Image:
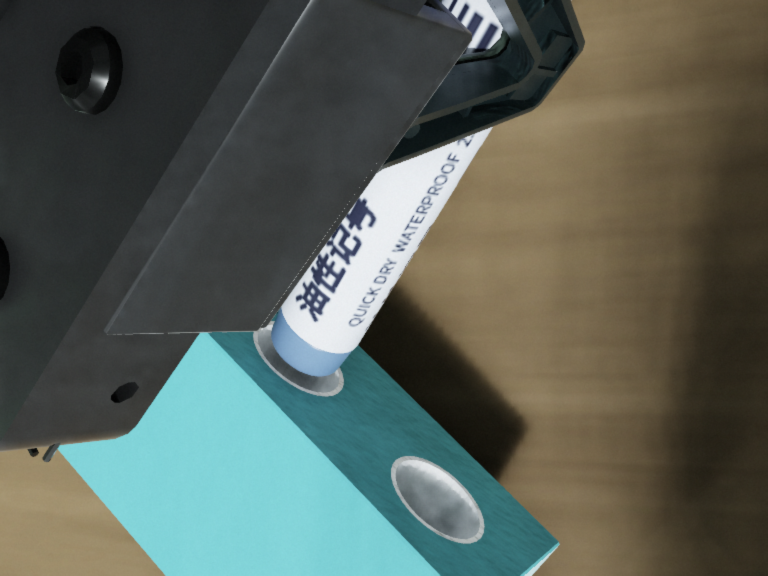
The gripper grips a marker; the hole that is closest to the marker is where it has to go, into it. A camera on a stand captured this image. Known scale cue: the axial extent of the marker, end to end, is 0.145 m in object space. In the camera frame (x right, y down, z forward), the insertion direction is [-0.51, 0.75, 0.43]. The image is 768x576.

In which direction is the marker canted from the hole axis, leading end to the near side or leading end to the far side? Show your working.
If it were straight, the marker would be seen about 60° from end-on
It's seen about 51° from end-on
Its rear end leans 60 - 51 = 9° to the near side, so its leading end points to the far side
Answer: far side

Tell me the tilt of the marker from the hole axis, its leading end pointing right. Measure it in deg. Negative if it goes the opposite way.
3

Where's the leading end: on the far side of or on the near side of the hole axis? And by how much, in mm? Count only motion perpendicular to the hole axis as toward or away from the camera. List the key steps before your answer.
Leading end at (304, 349), hole at (298, 357)
Gap along the axis ≈ 3.6 mm
Pushed straight in, it lands at (295, 362)
Its miss has a component of 5.6 px to the near side
Scale that way ≈ 2.63 px/mm
Offset = 5.6 / 2.63 = 2.1 mm
Answer: 2.1 mm to the near side

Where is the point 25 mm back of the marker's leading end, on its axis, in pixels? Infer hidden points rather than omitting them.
(357, 255)

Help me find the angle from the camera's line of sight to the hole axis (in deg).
59
